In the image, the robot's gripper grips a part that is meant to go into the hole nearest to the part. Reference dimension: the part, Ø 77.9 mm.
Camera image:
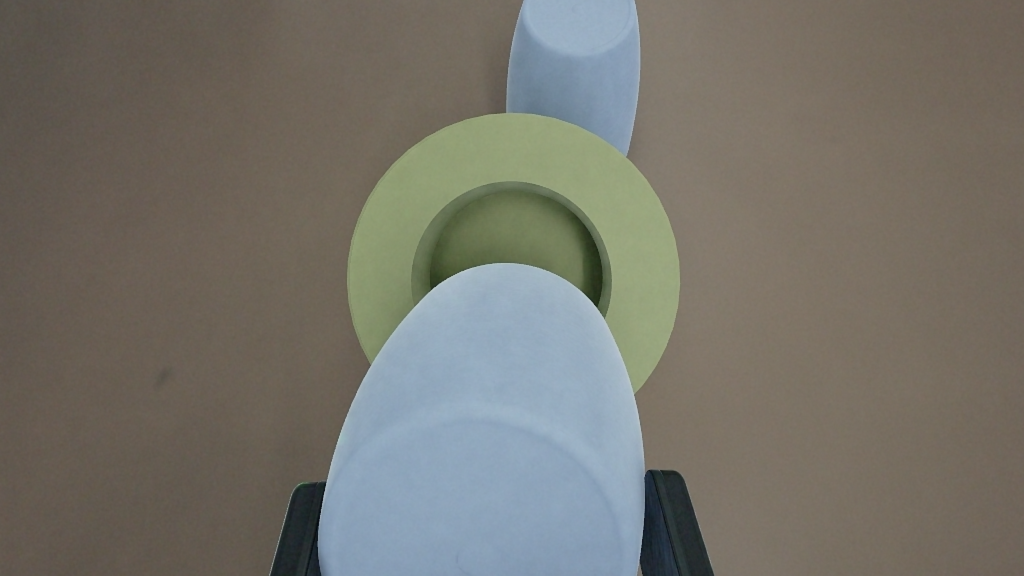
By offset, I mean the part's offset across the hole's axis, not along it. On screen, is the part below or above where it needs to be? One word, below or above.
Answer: below
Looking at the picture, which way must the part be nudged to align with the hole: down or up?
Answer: Up
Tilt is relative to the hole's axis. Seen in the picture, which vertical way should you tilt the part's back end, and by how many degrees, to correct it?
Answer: Up, 4°
